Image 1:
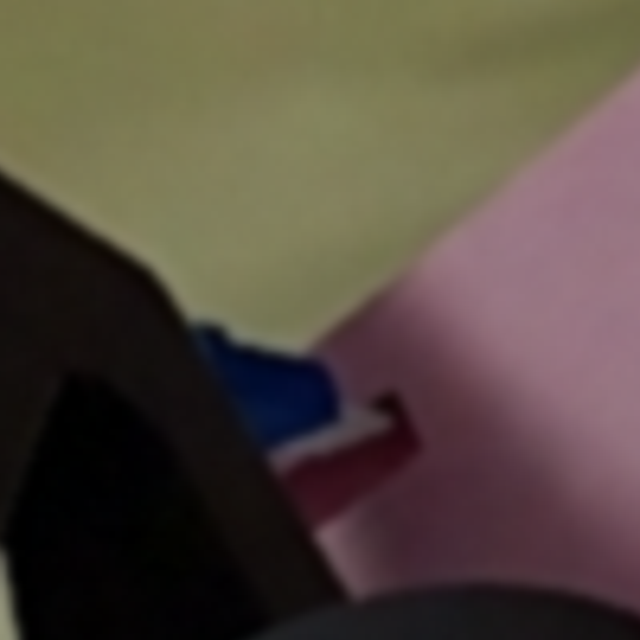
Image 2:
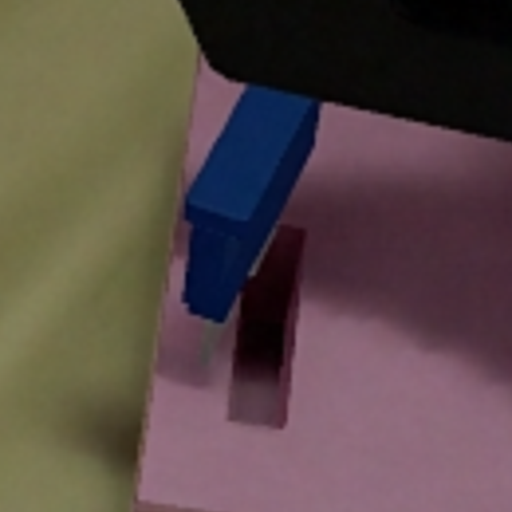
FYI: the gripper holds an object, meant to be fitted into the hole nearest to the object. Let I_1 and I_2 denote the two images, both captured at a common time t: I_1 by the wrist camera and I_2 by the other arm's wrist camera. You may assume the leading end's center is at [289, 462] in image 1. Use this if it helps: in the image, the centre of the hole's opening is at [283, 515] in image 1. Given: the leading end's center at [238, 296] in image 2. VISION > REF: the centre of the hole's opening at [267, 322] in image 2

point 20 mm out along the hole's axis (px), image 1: [34, 479]
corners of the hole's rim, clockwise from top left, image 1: [148, 575], [393, 386], [425, 449], [175, 637]
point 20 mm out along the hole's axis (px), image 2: [308, 122]
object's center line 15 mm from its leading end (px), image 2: [260, 149]
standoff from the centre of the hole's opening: 0.1 mm
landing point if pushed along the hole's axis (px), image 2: [237, 297]
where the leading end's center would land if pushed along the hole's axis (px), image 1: [291, 462]
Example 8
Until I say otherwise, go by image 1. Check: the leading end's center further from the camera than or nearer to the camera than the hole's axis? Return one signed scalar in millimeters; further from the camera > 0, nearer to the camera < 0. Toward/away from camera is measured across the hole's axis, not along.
0.1
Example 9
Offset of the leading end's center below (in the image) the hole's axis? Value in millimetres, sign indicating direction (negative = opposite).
-2.9
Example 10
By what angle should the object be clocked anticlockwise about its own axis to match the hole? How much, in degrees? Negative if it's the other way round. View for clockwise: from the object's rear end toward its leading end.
15
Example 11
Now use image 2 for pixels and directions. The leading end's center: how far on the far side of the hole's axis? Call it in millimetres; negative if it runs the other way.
1.7
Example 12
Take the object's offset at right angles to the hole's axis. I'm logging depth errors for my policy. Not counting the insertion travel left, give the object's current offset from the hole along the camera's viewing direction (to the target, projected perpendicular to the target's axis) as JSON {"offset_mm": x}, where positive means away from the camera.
{"offset_mm": 1.7}
